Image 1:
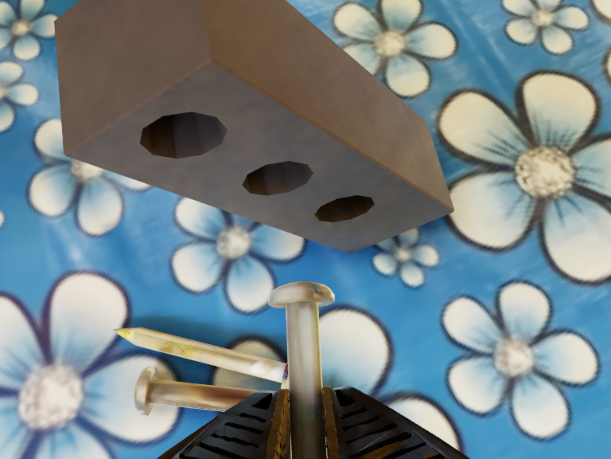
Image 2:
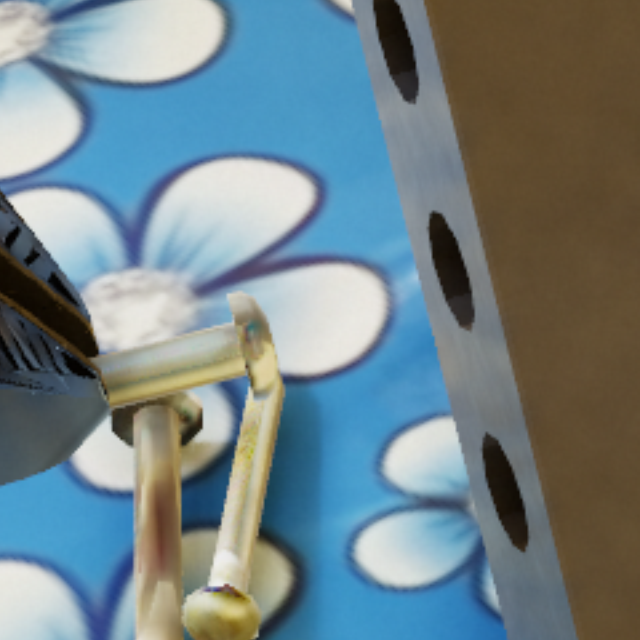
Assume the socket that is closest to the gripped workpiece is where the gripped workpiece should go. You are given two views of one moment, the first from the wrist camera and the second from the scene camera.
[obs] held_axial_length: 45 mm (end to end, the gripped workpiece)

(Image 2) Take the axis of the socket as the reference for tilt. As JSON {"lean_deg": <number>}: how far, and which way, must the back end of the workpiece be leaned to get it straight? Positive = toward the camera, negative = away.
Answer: {"lean_deg": 10}
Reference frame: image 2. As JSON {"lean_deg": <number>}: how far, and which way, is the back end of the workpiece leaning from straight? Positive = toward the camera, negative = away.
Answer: {"lean_deg": -10}
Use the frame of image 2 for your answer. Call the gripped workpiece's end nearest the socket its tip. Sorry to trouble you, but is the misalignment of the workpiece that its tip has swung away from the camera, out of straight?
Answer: No
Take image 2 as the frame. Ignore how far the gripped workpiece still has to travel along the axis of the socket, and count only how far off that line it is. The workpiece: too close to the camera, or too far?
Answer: Too far
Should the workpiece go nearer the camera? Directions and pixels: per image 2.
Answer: Yes
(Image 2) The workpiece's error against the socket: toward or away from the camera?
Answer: Away
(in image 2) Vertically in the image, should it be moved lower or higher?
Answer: Higher
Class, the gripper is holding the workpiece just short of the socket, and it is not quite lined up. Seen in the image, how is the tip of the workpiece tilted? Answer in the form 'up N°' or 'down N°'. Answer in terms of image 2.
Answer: down 2°
